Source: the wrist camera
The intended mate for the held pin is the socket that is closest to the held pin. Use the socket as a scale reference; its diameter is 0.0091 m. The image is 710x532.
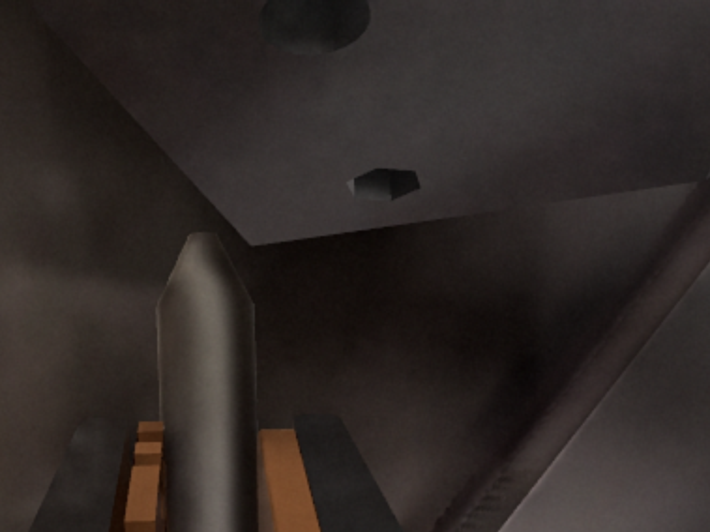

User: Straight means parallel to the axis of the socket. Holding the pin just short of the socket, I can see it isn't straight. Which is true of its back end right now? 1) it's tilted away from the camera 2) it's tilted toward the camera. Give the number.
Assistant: 1
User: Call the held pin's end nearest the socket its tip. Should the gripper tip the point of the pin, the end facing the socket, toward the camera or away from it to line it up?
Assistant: Away from it
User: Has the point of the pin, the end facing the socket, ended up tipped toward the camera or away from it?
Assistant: Toward the camera
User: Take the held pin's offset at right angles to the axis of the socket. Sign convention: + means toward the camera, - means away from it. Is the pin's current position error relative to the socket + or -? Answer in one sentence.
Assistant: The error is -.
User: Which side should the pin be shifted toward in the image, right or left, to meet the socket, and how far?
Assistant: Right, 9.4 mm
